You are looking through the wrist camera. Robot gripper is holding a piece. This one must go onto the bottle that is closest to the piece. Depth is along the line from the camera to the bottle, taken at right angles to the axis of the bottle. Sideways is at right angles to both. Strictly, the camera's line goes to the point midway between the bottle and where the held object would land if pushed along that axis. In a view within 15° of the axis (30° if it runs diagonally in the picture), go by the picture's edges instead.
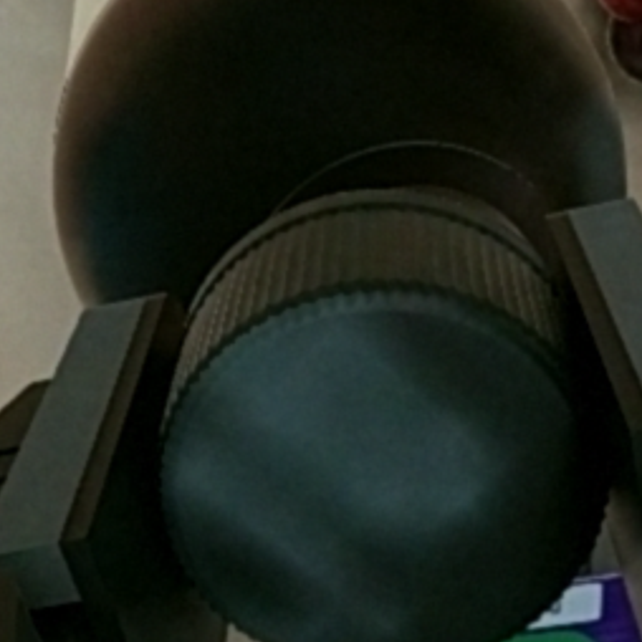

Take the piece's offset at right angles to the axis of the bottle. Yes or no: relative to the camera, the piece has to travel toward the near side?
No
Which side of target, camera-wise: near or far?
Near.
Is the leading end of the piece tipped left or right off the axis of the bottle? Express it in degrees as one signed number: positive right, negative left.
+10
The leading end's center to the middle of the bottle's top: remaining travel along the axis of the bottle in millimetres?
21 mm
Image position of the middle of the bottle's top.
(412, 318)
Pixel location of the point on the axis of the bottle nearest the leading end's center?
(465, 415)
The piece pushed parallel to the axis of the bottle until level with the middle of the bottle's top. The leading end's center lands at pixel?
(340, 289)
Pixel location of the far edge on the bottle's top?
(478, 454)
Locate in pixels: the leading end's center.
(382, 384)
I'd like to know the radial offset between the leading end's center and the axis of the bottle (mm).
7 mm
